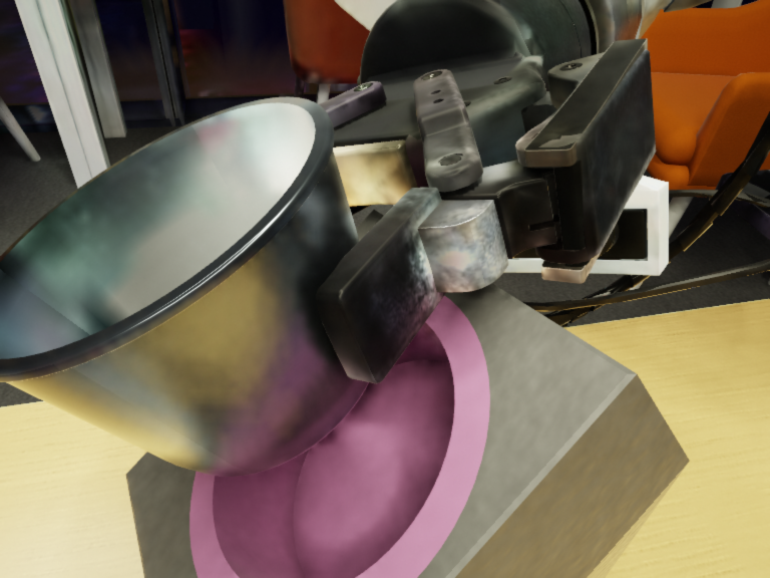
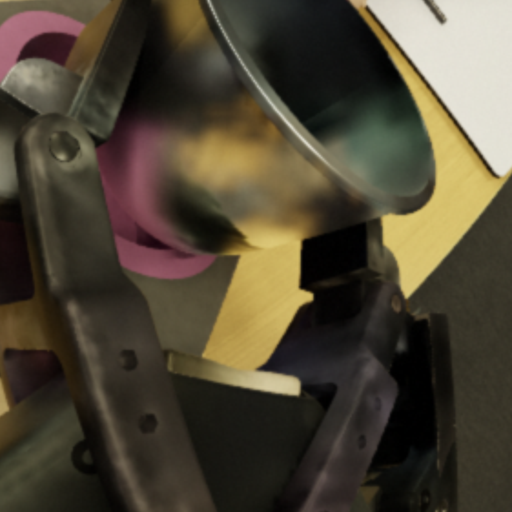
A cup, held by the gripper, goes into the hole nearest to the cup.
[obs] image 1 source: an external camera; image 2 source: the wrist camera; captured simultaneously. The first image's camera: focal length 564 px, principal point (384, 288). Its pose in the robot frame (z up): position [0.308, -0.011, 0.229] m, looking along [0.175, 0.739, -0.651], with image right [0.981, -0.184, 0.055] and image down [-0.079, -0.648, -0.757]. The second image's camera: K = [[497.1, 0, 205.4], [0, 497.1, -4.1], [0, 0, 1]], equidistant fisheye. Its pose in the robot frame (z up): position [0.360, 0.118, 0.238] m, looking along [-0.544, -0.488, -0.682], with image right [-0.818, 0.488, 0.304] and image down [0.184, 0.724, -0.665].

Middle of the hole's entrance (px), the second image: (120, 133)
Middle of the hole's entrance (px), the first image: (322, 430)
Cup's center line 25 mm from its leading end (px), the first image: (221, 305)
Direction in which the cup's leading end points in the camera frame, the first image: [0.38, 0.70, 0.60]
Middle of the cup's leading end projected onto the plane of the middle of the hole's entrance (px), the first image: (304, 392)
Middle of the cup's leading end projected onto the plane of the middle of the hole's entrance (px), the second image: (151, 176)
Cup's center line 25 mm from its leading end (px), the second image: (244, 110)

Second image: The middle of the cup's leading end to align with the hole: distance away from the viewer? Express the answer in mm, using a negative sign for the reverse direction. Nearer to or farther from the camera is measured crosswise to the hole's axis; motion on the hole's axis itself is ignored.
+1.1

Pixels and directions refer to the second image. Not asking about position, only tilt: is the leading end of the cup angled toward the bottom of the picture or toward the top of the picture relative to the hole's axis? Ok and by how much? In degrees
0°
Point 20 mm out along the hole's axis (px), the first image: (264, 394)
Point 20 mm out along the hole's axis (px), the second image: (172, 92)
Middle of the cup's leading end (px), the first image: (277, 374)

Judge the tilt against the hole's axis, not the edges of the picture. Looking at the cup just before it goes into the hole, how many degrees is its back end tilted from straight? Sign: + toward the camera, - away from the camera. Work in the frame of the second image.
+13°

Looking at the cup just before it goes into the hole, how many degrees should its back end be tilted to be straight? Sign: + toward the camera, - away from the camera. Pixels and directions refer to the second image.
-13°

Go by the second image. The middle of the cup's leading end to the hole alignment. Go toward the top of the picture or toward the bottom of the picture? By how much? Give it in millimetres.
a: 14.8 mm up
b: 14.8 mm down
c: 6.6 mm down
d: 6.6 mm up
a

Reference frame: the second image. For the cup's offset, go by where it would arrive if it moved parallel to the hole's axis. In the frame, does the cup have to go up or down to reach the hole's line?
It has to go up in the frame.
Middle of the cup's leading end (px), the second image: (178, 157)

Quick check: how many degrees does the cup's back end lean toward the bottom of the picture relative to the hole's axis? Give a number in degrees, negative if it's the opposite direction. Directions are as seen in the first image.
-13

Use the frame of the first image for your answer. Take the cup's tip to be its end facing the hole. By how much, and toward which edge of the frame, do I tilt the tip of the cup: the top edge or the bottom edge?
13° toward the top edge
